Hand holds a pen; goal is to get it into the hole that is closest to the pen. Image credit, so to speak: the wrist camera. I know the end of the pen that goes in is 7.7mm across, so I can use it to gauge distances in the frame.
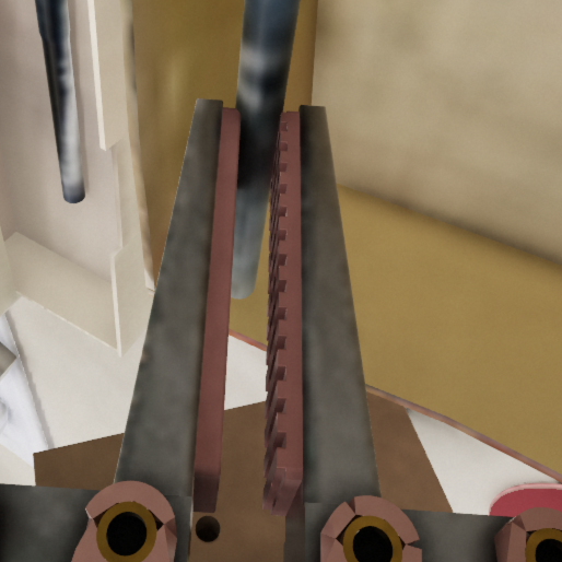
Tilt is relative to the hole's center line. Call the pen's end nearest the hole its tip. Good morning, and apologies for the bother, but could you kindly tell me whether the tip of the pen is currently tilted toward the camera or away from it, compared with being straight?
Away
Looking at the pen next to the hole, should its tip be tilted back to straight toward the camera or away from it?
Its tip should be tilted back toward the camera.
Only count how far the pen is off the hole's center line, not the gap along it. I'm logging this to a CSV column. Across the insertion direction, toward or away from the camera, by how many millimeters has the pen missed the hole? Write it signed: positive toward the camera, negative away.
-9
